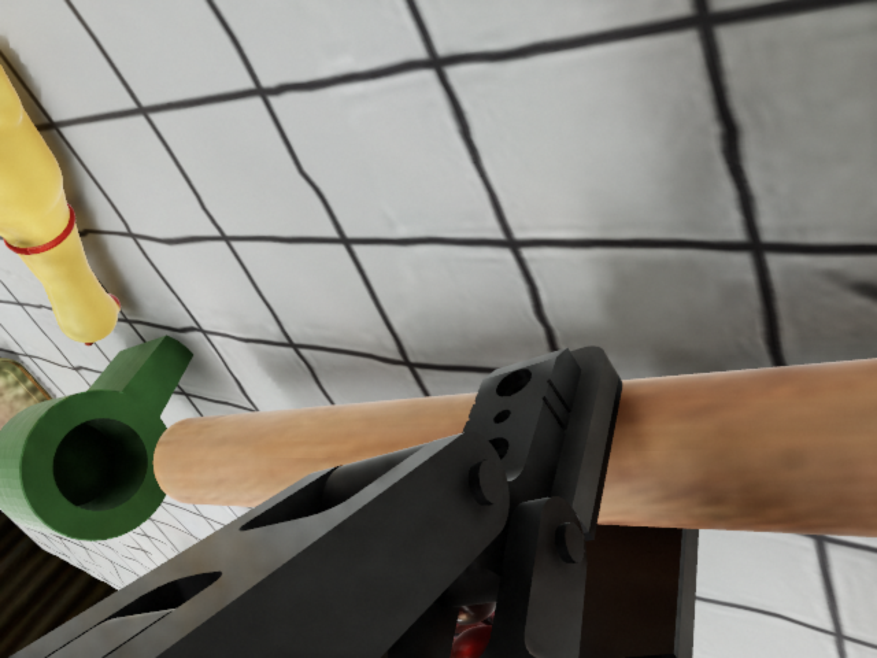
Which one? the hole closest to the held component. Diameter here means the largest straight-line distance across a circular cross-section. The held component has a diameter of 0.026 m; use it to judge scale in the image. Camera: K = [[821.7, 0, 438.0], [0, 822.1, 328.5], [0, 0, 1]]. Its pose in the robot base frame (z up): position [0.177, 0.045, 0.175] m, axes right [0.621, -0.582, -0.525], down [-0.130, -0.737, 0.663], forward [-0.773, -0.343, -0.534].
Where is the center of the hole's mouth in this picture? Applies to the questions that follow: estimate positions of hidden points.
(101, 464)
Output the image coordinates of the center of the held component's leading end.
(191, 460)
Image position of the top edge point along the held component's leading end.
(193, 417)
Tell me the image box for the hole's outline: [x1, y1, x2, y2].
[53, 418, 147, 511]
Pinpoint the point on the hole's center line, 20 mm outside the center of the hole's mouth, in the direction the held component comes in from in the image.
(122, 464)
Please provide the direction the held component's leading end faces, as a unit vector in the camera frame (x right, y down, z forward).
[-0.71, 0.12, 0.70]
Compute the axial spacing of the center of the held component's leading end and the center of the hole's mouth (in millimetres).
31.1 mm
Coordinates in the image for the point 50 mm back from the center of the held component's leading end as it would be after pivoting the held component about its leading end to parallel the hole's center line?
(267, 459)
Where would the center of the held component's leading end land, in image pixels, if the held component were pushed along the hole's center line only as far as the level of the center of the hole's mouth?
(155, 461)
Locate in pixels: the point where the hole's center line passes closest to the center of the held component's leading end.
(134, 463)
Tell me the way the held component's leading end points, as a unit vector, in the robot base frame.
[-0.99, 0.08, 0.08]
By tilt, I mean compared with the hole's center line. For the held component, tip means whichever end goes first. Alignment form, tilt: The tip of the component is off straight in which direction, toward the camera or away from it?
The tip is off straight by 7° toward the camera.
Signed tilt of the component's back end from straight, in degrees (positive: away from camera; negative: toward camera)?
+7°
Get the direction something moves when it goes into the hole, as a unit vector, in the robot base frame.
[-1.00, 0.00, 0.00]
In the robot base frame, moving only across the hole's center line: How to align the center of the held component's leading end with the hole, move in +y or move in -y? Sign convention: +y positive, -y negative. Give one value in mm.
+12.2
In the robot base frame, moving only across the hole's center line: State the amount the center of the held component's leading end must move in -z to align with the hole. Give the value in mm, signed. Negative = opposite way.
-12.4
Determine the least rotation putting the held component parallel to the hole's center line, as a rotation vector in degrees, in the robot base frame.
[0, -5, 5]
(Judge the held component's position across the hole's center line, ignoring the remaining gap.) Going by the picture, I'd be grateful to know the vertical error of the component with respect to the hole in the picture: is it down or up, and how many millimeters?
Up, 0.8 mm
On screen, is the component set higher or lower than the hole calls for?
higher
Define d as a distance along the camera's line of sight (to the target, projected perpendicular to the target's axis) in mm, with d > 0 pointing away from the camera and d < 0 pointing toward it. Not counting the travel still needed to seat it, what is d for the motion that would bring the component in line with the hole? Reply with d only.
-17.4
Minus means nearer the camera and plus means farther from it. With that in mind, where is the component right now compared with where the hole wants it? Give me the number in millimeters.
+17.4 mm
